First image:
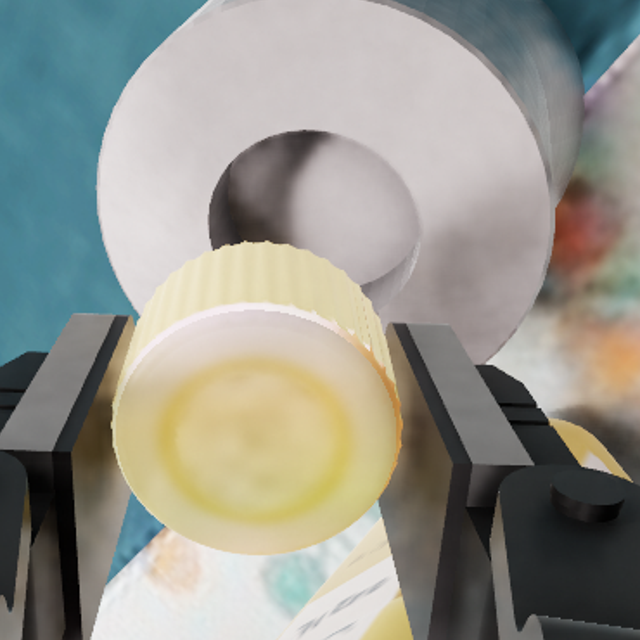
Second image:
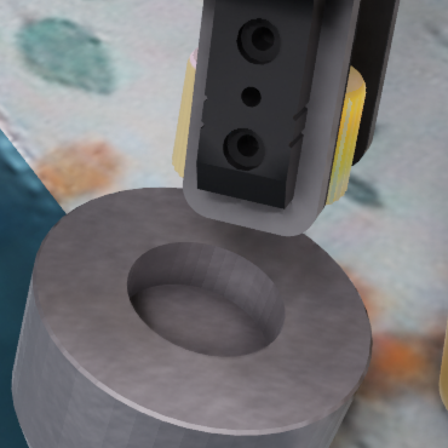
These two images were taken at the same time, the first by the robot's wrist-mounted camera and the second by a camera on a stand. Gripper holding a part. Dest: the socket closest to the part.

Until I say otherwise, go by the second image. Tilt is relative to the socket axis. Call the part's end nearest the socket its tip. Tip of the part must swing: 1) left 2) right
1

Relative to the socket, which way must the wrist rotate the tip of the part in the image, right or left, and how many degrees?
Left, 9 degrees

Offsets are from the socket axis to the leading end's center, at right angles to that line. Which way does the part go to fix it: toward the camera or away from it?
Away from the camera, 0.9 mm.

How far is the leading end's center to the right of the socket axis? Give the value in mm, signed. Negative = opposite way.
1.5

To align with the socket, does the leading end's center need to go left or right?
left

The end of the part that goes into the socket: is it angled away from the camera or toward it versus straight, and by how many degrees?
Toward the camera, 13°

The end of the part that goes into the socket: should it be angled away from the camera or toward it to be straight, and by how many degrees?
Away from the camera, 13°
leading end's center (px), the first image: (258, 363)
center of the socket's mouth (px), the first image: (311, 235)
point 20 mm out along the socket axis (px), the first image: (283, 303)
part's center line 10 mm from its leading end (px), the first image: (256, 401)
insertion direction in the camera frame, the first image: [0.25, -0.59, 0.77]
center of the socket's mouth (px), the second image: (206, 296)
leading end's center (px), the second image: (259, 173)
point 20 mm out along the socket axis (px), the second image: (234, 218)
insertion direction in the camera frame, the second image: [-0.23, 0.70, 0.68]
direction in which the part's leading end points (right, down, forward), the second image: [-0.13, 0.86, 0.49]
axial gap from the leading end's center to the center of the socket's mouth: 31.6 mm
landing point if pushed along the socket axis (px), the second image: (213, 302)
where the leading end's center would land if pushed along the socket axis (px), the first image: (306, 244)

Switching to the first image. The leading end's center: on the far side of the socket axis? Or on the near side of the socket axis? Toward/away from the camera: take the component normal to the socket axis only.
far side
